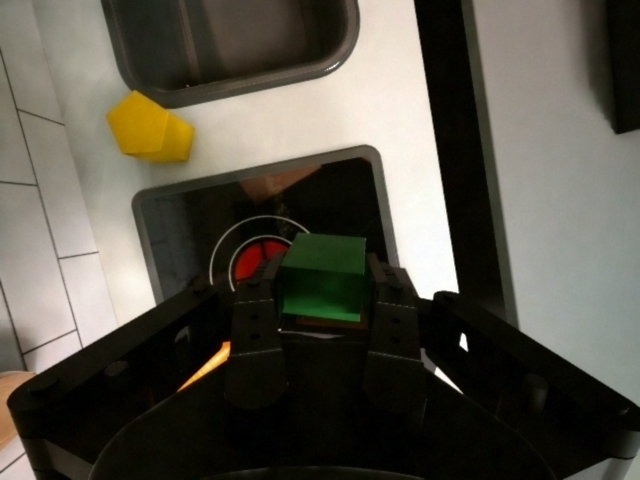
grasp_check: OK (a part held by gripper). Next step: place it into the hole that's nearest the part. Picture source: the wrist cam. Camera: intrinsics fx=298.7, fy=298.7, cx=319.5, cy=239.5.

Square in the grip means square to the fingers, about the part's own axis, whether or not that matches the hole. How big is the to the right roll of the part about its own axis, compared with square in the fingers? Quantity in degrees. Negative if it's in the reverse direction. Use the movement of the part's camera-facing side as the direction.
-7.7
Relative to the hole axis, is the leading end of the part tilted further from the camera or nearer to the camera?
further
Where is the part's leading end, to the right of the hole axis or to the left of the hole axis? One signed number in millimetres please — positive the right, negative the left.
-9.1
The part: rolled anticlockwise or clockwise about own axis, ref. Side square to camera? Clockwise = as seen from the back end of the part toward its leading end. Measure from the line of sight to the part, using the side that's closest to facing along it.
clockwise
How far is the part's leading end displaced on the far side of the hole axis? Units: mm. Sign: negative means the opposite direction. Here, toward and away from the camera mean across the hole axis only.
-4.2
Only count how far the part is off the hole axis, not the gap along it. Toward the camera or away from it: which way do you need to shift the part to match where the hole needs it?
Away
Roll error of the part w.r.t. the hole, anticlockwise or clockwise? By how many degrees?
7.2 degrees clockwise
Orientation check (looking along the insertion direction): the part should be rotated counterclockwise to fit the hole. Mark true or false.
True
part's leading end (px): [325, 294]
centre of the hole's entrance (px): [341, 299]
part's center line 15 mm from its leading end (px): [325, 269]
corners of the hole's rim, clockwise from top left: [307, 277], [373, 282], [384, 327], [301, 320]
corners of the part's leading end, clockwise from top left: [298, 272], [361, 278], [359, 322], [281, 312]
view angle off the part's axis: 54.8 degrees
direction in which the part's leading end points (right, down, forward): [-0.02, 0.91, 0.42]
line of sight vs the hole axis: 56.1 degrees
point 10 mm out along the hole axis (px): [343, 283]
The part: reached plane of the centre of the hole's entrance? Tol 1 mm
no
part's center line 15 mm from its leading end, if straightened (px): [327, 269]
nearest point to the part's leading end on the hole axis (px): [342, 291]
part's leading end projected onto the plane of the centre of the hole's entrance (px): [324, 301]
